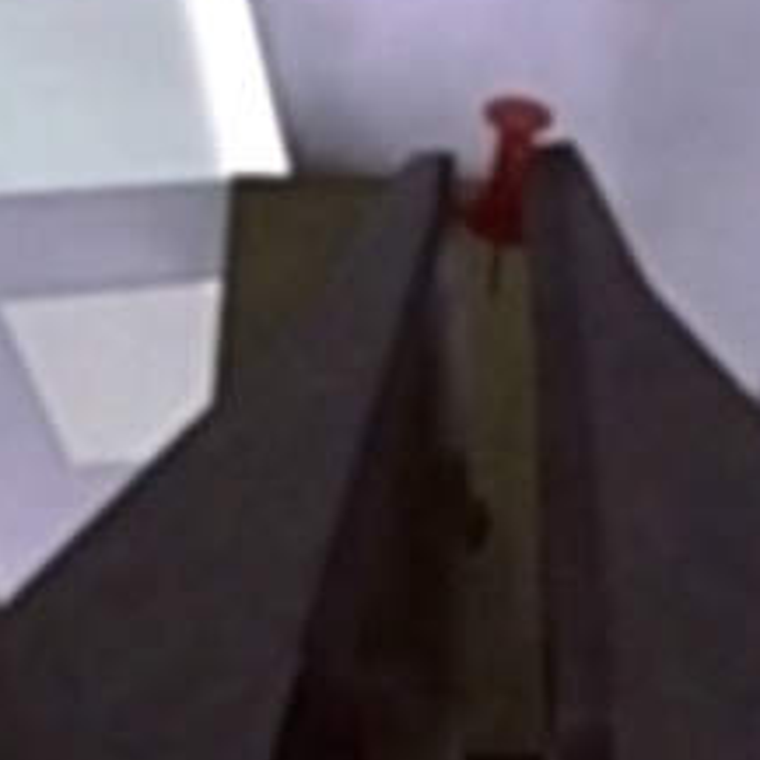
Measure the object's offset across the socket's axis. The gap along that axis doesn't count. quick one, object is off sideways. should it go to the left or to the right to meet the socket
to the left
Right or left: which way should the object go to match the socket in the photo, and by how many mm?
Left, 2.0 mm
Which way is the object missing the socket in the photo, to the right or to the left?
It's missing it to the right.
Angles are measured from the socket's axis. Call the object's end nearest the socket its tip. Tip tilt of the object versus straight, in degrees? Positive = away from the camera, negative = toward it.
-5°
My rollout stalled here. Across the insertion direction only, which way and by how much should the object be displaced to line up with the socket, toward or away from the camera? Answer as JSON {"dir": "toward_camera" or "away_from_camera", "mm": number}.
{"dir": "toward_camera", "mm": 1.6}
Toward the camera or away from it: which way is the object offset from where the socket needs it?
Away
